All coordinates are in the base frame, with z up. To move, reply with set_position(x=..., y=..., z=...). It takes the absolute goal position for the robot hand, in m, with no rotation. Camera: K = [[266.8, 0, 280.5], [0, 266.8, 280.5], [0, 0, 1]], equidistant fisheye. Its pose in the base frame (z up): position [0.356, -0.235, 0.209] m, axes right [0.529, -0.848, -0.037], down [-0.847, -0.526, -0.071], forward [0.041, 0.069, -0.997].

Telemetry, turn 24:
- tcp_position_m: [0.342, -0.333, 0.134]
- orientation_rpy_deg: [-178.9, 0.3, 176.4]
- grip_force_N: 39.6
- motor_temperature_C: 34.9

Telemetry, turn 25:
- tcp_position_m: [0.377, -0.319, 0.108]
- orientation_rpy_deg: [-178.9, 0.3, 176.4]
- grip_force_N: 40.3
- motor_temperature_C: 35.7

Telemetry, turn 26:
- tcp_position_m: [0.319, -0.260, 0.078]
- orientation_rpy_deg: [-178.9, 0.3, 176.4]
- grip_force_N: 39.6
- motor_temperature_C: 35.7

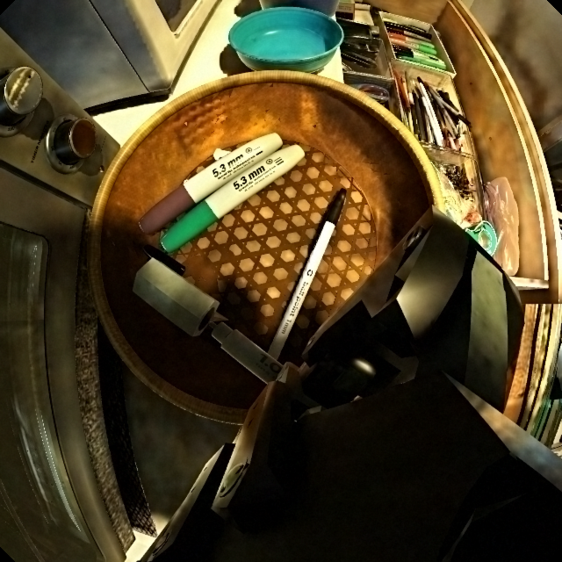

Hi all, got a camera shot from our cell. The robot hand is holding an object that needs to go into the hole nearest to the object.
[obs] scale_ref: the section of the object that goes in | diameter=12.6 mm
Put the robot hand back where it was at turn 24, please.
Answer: set_position(x=0.342, y=-0.333, z=0.134)

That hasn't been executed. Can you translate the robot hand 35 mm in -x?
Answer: set_position(x=0.284, y=-0.260, z=0.078)

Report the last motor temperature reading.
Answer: 35.7 C
